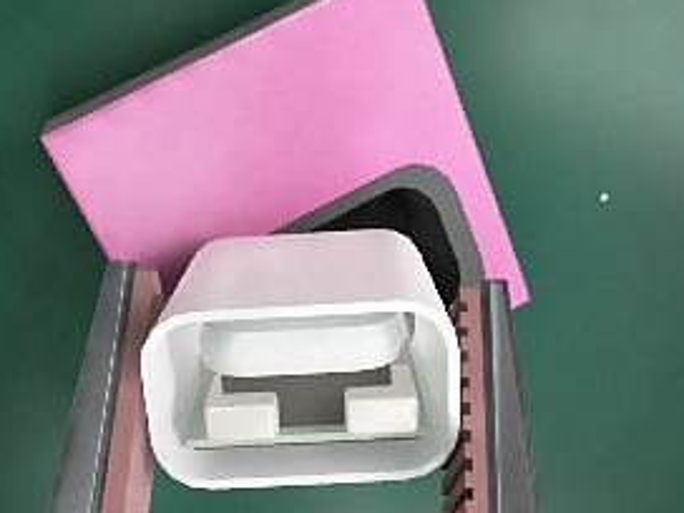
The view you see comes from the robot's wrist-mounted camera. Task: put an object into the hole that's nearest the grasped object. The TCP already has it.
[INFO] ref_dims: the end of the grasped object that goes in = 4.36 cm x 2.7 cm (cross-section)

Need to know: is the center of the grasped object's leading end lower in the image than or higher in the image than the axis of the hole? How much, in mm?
0.8 mm higher

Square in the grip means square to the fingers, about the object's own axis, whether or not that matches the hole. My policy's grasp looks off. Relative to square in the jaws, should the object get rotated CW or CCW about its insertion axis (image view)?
CW

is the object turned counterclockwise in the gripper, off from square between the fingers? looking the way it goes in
yes

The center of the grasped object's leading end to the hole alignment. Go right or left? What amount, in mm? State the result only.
10.6 mm right

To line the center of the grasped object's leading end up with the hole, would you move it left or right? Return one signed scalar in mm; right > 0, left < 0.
10.6

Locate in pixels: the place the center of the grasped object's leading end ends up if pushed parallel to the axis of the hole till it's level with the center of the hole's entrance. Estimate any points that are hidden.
(297,289)

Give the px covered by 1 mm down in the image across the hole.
4.9

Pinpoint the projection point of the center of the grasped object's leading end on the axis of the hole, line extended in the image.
(360,299)

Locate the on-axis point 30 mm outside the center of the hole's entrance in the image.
(400,334)

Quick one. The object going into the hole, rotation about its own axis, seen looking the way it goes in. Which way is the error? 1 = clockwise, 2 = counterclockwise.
1

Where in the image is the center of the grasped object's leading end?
(307,299)

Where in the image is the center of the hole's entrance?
(348,289)

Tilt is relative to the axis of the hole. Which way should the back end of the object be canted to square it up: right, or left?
It should be canted right.

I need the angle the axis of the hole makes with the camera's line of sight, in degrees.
22.4
